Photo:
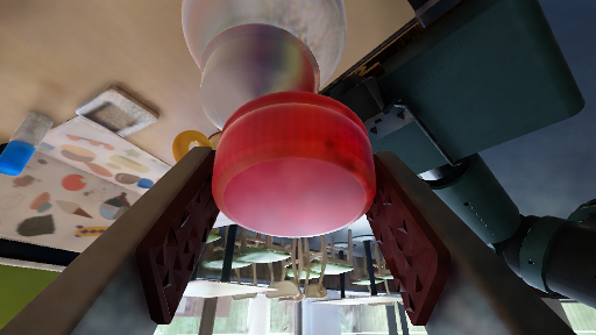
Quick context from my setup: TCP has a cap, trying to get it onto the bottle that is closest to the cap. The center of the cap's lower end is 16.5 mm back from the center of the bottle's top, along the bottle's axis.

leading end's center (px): [294, 153]
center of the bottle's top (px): [259, 109]
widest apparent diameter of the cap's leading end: 148 px
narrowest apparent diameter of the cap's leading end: 104 px
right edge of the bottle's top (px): [315, 114]
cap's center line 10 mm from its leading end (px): [294, 181]
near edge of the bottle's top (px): [257, 60]
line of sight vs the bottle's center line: 47°
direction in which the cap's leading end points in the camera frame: [0.00, -0.76, 0.65]
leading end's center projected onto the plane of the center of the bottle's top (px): [294, 109]
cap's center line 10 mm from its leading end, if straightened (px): [294, 184]
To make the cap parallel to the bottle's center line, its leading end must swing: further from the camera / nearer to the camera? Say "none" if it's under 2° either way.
nearer
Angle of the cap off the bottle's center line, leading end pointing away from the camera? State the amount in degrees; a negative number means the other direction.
+10
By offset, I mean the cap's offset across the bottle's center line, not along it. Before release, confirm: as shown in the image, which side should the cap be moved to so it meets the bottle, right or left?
Left
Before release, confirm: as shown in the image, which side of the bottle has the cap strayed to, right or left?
Right
